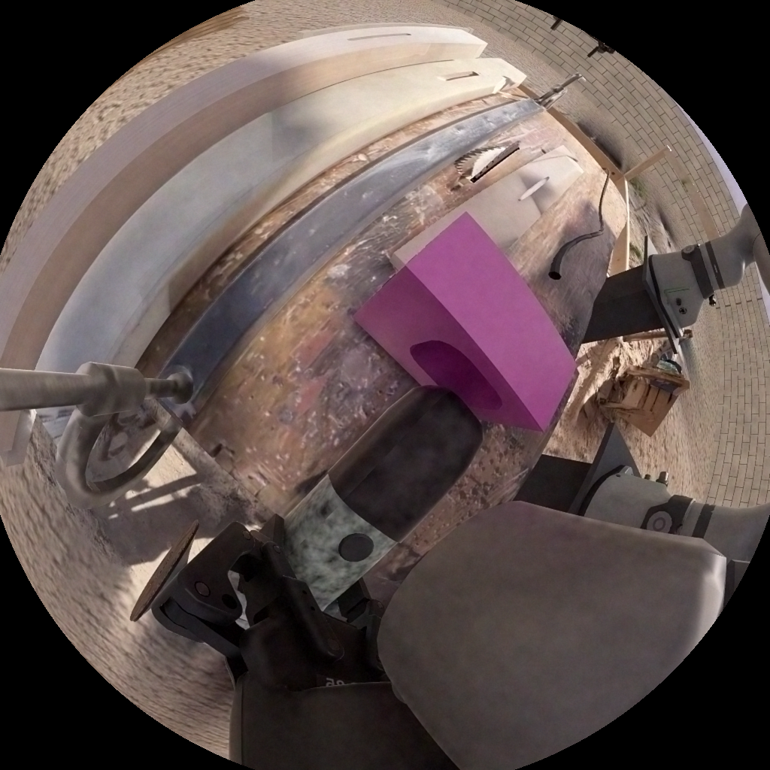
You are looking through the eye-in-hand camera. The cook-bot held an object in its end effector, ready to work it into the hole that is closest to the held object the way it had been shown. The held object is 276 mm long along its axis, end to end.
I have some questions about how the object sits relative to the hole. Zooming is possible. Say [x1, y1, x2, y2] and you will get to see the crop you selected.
[220, 240, 630, 650]
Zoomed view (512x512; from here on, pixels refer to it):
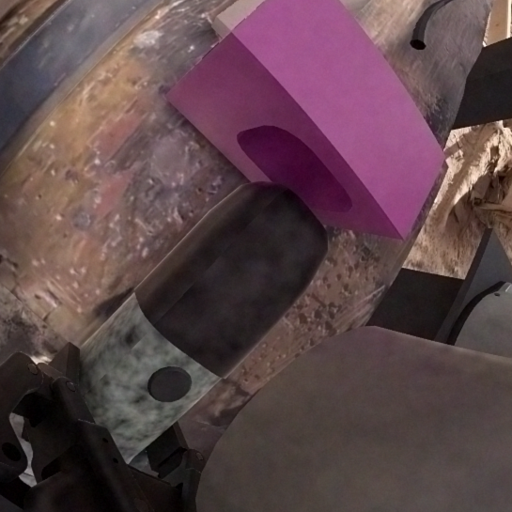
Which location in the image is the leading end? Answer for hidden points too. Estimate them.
(291, 209)
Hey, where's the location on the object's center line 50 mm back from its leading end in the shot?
(227, 281)
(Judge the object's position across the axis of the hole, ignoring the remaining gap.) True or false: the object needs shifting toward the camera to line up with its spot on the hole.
True
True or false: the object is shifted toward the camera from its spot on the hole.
False
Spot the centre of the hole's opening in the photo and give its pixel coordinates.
(291, 171)
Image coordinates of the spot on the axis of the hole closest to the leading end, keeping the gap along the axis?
(277, 190)
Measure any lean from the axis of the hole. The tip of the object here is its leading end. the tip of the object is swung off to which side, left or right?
right
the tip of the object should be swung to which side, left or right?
left
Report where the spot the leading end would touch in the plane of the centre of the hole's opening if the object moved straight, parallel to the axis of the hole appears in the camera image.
(304, 191)
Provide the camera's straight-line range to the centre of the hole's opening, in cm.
18.0 cm
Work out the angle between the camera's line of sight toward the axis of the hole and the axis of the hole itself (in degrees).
68 deg
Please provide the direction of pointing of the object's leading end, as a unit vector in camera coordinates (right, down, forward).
[0.68, -0.71, 0.20]
